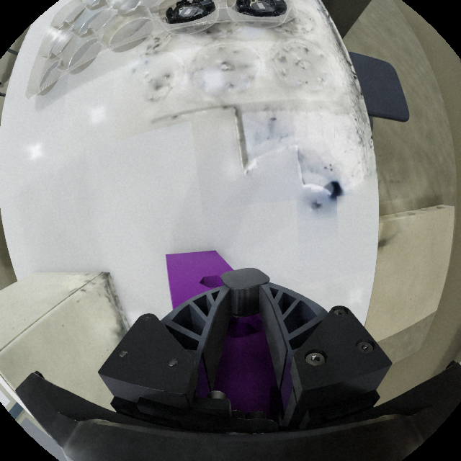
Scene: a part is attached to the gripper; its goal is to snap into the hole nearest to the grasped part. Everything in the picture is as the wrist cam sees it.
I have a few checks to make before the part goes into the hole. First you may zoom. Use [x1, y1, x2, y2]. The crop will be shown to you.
[190, 290, 290, 390]
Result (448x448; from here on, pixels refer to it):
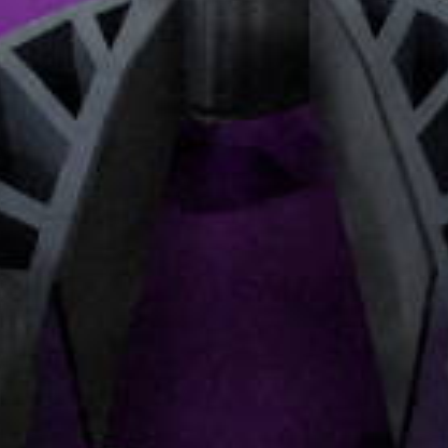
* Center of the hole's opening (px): [224, 145]
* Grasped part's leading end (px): [247, 69]
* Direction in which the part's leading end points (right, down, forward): [0.06, 0.98, 0.19]

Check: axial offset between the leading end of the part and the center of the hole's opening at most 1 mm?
No
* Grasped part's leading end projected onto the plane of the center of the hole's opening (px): [243, 134]

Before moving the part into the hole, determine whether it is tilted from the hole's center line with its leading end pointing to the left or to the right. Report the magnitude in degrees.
Right, 4°

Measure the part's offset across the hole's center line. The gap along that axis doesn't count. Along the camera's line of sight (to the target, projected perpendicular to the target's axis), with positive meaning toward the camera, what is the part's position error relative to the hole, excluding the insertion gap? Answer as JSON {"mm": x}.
{"mm": -3}

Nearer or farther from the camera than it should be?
farther
